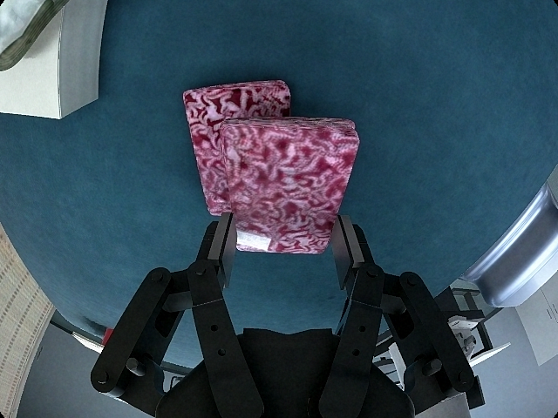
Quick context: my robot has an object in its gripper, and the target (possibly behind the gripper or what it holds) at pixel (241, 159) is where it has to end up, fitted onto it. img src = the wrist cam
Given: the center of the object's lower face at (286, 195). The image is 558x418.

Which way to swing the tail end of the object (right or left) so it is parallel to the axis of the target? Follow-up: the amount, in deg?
left, 1°

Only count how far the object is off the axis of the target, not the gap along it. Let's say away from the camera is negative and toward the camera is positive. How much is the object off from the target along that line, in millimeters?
-4.6 mm

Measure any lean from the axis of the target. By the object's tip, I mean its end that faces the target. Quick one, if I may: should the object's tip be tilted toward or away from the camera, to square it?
Away

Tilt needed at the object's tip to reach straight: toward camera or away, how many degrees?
Away, 7°

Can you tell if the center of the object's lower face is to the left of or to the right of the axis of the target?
right

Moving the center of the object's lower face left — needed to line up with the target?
yes

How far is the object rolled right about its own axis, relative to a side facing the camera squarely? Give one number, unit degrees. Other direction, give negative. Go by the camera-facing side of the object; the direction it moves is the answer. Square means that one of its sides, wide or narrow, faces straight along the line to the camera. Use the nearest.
2
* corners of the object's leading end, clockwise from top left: (218, 118), (356, 119), (328, 244), (242, 243)
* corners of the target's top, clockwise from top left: (182, 93), (290, 84), (290, 215), (208, 215)
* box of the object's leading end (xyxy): [218, 118, 356, 244]
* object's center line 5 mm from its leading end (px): (286, 201)
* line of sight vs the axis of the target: 29°
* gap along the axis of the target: 24.3 mm
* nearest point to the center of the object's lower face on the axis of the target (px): (234, 181)
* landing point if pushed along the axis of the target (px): (285, 171)
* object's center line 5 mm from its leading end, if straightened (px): (286, 200)
